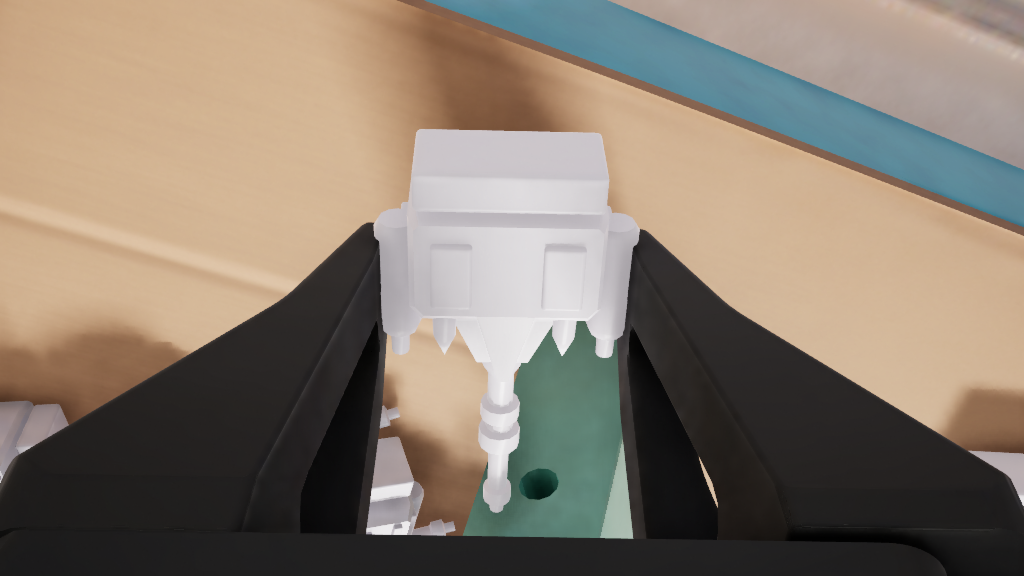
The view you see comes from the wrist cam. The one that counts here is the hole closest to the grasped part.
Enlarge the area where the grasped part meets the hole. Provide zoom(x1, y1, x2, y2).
zoom(380, 296, 660, 576)
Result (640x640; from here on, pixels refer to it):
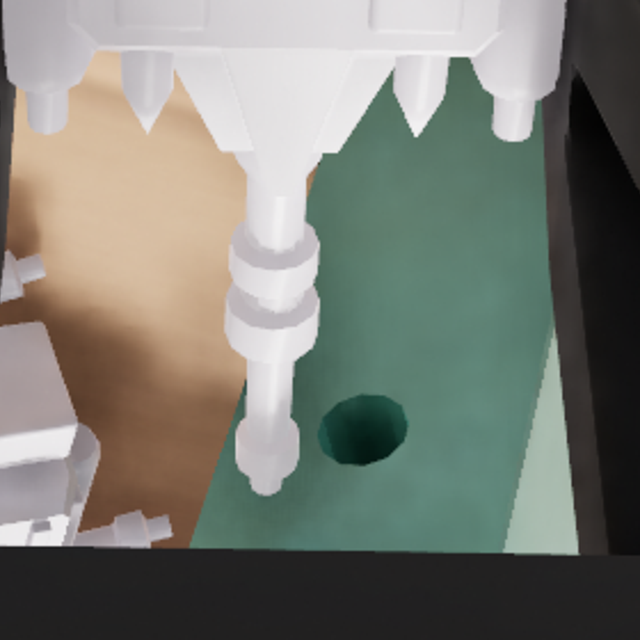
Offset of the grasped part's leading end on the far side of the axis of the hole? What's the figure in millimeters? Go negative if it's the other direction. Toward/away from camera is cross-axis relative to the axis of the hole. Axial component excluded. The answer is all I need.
-5.0
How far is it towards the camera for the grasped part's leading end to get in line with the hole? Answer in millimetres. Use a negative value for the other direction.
-5.0
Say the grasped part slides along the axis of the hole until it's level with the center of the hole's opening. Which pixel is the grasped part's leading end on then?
[275, 512]
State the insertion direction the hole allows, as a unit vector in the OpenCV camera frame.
[0.20, 0.76, 0.61]
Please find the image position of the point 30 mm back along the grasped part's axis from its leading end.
[277, 151]
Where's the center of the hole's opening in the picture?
[363, 429]
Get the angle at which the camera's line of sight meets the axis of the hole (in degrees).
42°
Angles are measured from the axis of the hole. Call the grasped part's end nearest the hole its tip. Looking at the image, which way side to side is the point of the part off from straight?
Left
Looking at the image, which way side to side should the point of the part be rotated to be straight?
Right
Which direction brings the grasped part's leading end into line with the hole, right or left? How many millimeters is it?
Right, 7.7 mm
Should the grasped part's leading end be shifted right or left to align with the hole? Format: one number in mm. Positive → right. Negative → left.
7.7
